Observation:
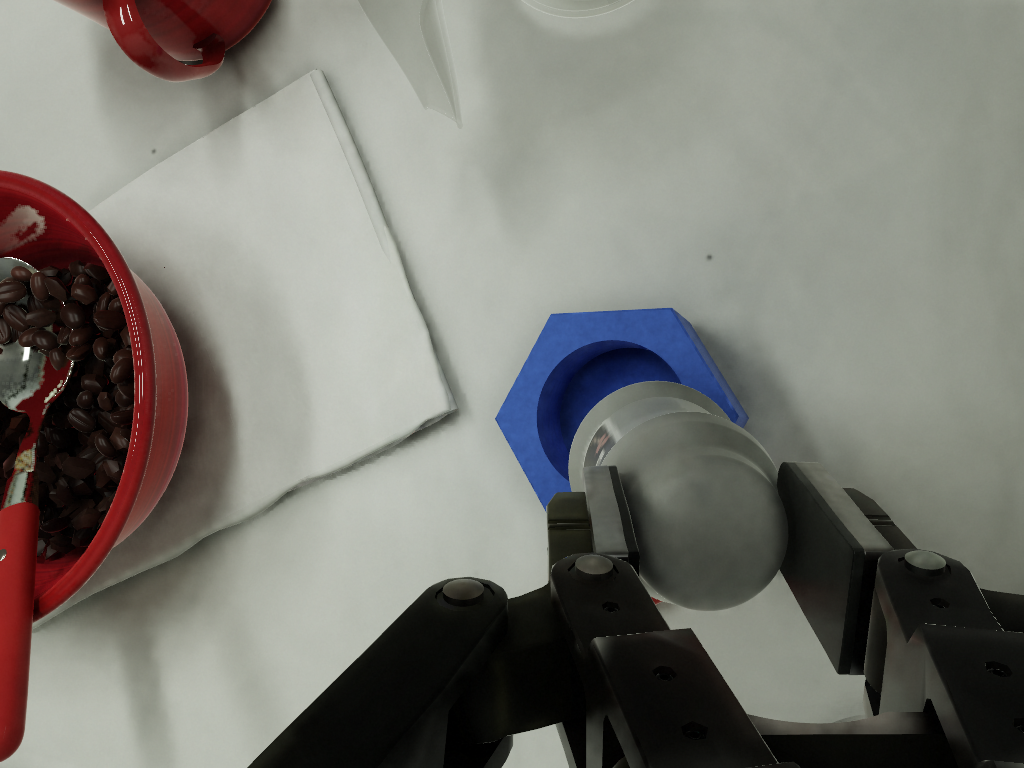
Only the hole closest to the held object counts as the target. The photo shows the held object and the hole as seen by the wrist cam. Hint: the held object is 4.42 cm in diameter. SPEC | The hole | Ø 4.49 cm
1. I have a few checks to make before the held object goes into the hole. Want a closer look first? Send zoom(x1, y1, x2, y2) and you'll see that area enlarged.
zoom(444, 188, 1024, 768)
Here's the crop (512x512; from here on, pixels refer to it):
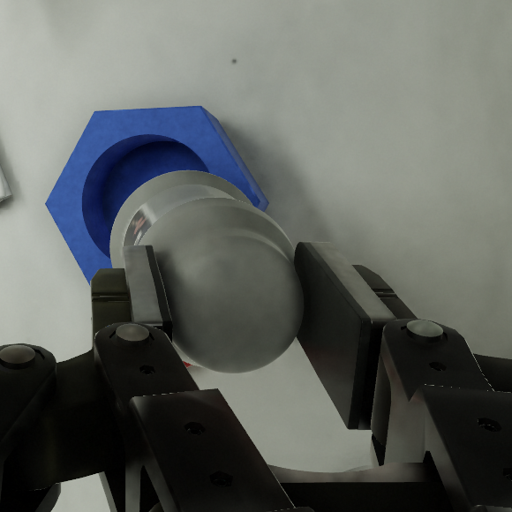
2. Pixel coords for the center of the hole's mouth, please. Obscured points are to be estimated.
[147, 202]
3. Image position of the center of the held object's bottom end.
[186, 246]
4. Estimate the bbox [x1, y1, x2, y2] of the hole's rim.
[81, 134, 216, 271]
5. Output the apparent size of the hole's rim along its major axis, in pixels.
137
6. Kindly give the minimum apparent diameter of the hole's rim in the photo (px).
134
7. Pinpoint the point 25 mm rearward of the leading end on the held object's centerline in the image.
[200, 263]
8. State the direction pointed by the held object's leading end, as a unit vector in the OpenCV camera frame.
[0.02, -0.08, 1.00]
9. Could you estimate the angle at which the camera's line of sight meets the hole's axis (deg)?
13
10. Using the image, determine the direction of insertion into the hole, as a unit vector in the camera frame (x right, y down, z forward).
[0.33, 0.05, 0.94]
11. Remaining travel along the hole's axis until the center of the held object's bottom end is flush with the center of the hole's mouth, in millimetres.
Hard to tell from nearly end-on: about 8 to 34 mm. A look from the side would help.
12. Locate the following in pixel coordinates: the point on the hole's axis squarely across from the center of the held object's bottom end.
[128, 201]
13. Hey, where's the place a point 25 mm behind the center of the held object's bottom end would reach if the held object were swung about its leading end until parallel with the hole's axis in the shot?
[169, 249]
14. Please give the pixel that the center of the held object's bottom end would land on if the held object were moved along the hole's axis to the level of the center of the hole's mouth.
[200, 243]
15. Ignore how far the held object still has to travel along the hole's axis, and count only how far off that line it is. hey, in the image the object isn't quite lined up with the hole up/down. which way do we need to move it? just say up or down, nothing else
up
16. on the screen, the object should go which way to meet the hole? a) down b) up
b
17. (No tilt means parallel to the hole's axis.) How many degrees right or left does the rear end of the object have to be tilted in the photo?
18° left.
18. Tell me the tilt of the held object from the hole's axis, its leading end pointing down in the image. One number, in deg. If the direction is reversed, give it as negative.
-8
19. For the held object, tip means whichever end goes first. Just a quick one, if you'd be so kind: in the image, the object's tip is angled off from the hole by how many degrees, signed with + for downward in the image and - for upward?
-8°
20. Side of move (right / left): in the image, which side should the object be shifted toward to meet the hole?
Left
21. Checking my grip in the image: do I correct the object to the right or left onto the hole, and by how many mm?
Left, 17.1 mm
